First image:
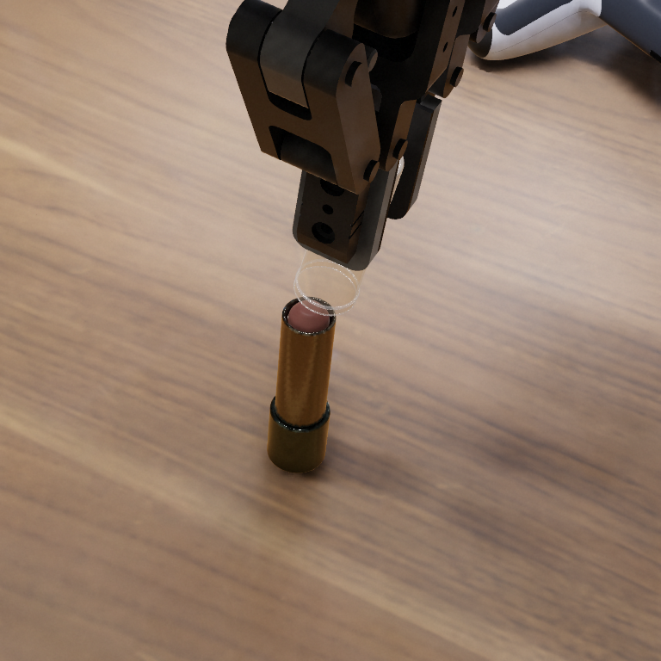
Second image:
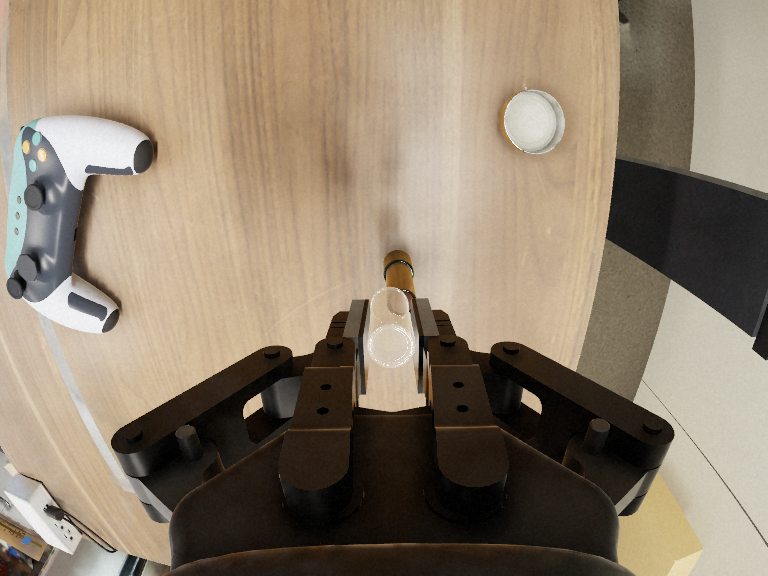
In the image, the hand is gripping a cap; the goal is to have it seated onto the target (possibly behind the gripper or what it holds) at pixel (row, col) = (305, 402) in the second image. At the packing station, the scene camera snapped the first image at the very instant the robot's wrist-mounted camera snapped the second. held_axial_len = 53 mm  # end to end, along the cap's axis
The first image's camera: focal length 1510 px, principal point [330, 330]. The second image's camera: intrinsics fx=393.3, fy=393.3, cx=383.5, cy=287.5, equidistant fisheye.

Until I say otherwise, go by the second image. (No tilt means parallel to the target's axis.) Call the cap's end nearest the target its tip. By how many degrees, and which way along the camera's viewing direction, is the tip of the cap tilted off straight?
9° away from the camera
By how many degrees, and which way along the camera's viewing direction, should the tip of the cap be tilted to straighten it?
9° toward the camera
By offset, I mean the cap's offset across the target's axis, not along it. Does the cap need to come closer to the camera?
No.
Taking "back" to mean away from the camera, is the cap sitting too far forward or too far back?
too far forward
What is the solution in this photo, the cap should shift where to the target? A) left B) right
B
